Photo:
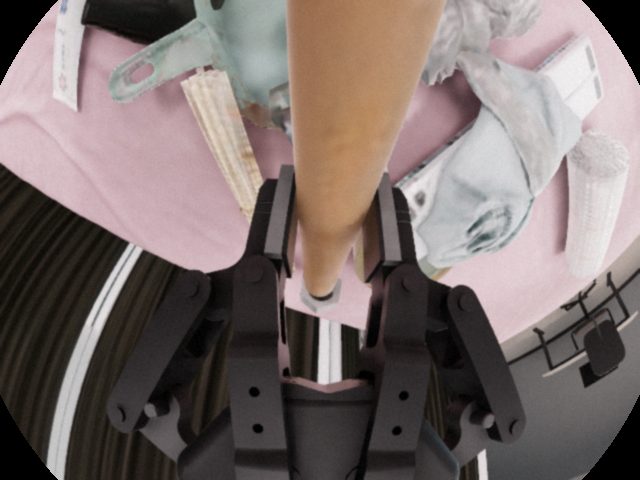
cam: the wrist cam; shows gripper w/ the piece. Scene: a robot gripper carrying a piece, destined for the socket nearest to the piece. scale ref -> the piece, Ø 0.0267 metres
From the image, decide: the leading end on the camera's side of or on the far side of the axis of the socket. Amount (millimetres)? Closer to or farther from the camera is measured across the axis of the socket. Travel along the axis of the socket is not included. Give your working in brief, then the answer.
Leading end at [319, 282], socket at [321, 287]
Gap along the axis ≈ 23.0 mm
Pushed straight in, it lands at [318, 288]
Its miss has a component of 2.1 px towards the camera
Scale that way ≈ 0.99 px/mm
Offset = 2.1 / 0.99 = 2.1 mm
Final answer: Camera's side, 2.1 mm
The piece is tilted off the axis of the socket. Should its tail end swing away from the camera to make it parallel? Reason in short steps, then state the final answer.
If it were straight, the piece would be seen about 16° from end-on
It's seen about 13° from end-on
Its tail end leans 16 - 13 = 3° towards the camera, so its leading end points away from the camera
Final answer: Yes
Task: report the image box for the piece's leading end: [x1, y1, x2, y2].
[304, 267, 334, 297]
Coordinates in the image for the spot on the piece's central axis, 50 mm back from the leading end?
[322, 266]
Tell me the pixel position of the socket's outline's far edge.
[324, 274]
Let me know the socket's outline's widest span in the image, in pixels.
28 px
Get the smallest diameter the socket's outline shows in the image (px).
27 px
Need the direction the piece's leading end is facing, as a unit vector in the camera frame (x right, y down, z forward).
[-0.04, 0.39, 0.92]
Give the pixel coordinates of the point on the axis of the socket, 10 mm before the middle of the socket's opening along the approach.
[322, 284]
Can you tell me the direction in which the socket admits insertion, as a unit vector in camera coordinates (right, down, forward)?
[-0.06, 0.44, 0.90]
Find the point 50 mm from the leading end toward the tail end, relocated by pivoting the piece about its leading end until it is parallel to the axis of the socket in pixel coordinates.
[323, 262]
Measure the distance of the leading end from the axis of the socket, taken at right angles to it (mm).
3.5 mm
